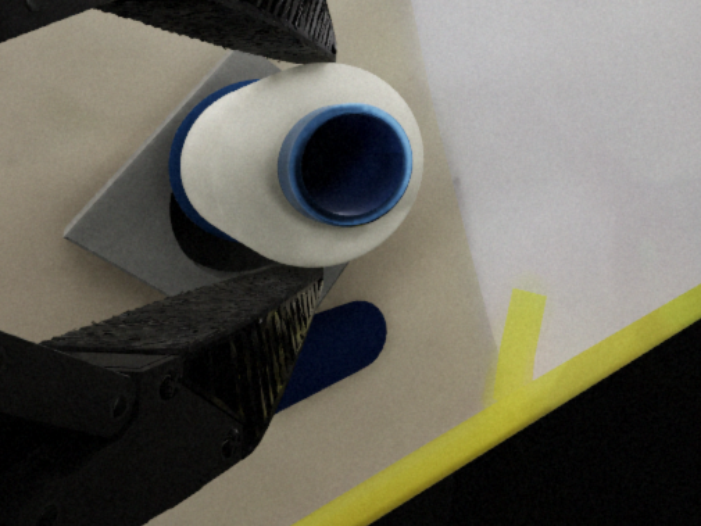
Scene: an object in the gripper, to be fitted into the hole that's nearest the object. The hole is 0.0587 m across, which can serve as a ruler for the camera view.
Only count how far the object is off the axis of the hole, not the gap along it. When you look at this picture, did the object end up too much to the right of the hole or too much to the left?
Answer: left
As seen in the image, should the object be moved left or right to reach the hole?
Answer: Right
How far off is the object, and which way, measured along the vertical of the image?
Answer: 14 mm toward the top
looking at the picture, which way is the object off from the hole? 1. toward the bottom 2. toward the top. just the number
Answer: 2
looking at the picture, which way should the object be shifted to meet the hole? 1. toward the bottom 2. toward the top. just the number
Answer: 1
